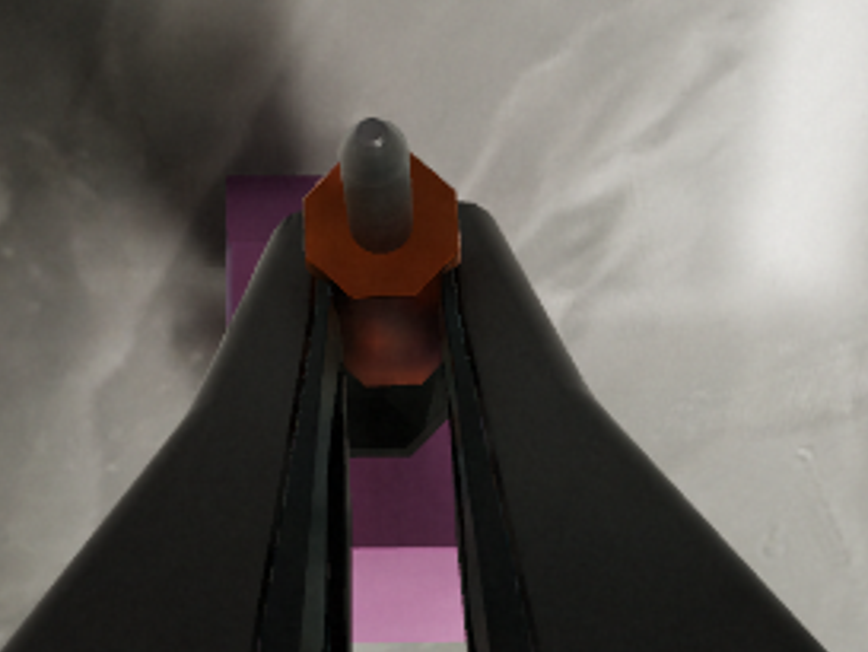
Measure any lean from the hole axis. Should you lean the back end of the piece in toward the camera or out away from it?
away

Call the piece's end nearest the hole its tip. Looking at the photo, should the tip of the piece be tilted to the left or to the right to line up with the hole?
To the left.

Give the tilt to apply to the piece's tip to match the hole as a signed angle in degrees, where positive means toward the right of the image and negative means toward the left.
-5°

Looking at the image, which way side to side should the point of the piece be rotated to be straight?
Left

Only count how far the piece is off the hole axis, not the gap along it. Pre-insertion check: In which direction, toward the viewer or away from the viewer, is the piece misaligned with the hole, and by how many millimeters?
Toward the viewer, 2.4 mm

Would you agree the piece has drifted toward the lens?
Yes

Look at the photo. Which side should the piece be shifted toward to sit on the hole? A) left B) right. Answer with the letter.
A
